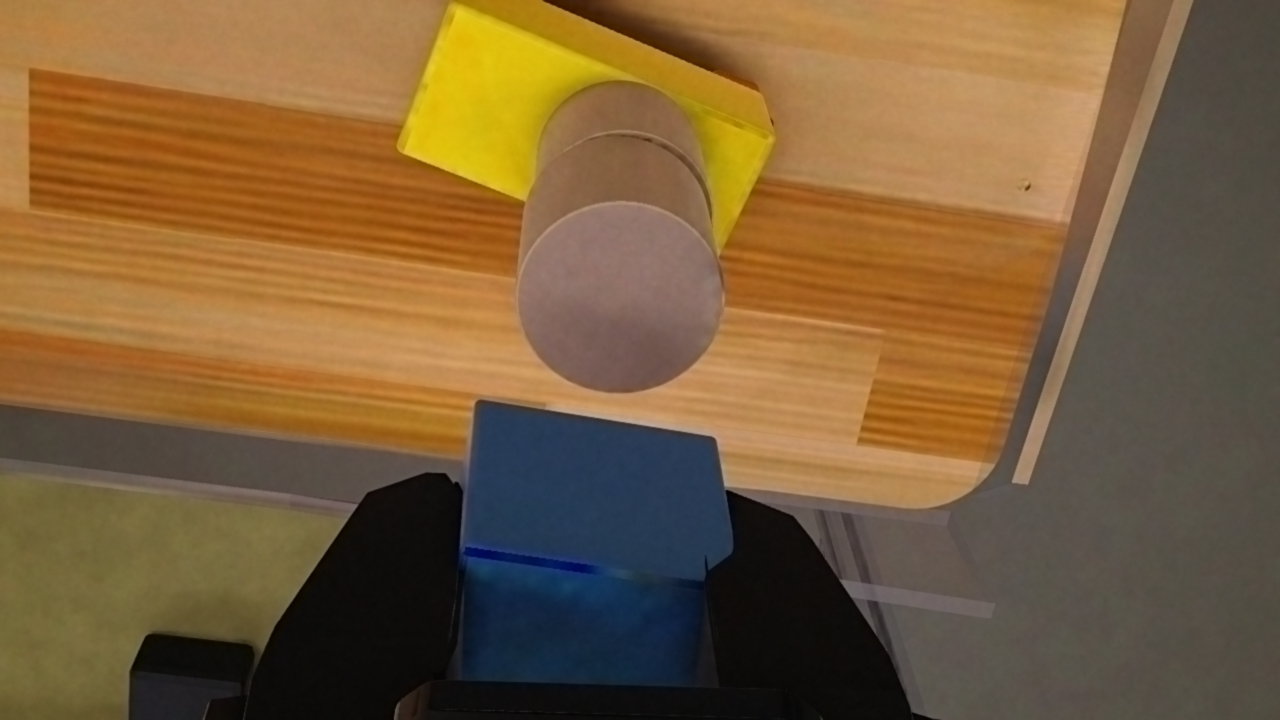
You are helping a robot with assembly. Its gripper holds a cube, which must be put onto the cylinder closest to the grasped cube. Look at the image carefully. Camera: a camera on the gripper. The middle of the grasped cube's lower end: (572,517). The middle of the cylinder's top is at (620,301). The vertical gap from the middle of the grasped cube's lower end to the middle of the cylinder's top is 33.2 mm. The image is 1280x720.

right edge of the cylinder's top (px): (726,299)
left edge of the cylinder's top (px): (513,303)
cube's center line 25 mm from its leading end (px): (573,655)
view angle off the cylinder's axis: 23°
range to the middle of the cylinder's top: 20.6 cm
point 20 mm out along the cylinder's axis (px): (624,364)
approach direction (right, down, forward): [-0.04, -0.43, 0.90]
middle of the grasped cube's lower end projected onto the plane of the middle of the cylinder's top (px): (574,394)
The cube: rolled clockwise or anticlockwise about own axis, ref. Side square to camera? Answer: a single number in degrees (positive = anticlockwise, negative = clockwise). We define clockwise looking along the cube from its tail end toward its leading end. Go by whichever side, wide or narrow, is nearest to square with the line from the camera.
-11
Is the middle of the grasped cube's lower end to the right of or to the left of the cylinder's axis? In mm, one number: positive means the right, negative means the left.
-7
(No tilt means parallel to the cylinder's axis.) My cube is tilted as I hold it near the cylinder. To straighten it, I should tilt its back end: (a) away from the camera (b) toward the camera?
b
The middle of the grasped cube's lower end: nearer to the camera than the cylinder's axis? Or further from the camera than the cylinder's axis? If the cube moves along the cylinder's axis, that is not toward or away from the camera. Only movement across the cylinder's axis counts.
further
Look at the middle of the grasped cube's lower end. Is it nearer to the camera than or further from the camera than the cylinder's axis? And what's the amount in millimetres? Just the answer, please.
further, 14 mm
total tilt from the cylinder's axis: 5°
